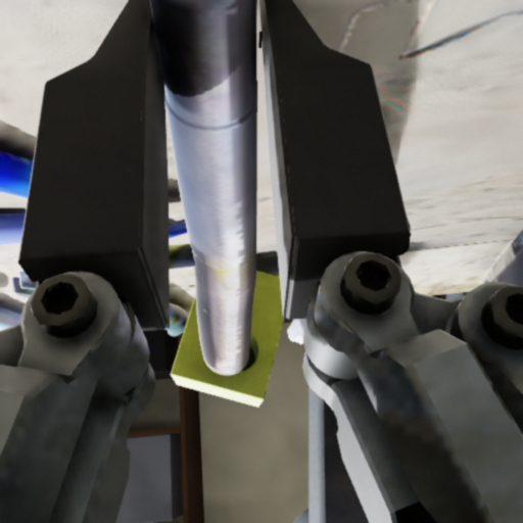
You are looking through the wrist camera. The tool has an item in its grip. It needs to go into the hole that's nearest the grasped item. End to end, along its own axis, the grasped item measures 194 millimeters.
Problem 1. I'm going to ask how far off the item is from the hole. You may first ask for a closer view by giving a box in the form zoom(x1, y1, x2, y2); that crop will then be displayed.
zoom(140, 290, 300, 450)
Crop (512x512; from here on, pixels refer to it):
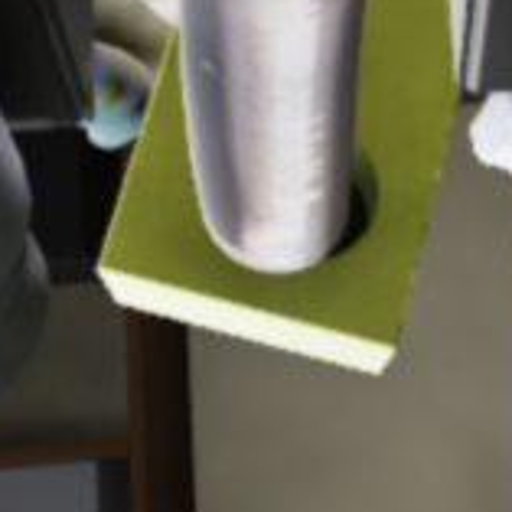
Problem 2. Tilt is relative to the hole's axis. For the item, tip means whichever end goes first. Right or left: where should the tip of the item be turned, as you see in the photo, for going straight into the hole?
left
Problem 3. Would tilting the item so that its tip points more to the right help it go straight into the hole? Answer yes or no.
no
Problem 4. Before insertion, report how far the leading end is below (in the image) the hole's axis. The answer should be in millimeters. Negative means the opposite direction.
5.6
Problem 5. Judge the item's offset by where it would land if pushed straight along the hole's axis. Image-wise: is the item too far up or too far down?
Too far down
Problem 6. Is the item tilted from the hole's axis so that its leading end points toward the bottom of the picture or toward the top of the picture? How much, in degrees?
9 degrees down
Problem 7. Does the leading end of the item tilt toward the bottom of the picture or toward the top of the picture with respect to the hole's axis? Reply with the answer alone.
Down
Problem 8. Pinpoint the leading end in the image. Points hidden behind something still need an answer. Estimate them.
[276, 205]
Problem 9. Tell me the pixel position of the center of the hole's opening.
[304, 187]
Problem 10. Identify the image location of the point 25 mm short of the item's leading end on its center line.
[272, 130]
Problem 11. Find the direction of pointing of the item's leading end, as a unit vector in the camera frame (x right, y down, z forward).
[-0.04, 0.48, 0.88]
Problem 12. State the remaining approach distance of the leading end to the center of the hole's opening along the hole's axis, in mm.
Hard to tell from nearly end-on: probably 4 to 29 mm. A side view would help.
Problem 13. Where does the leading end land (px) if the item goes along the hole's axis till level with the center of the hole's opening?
[275, 227]
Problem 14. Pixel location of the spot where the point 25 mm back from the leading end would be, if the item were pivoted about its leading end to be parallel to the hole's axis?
[278, 165]
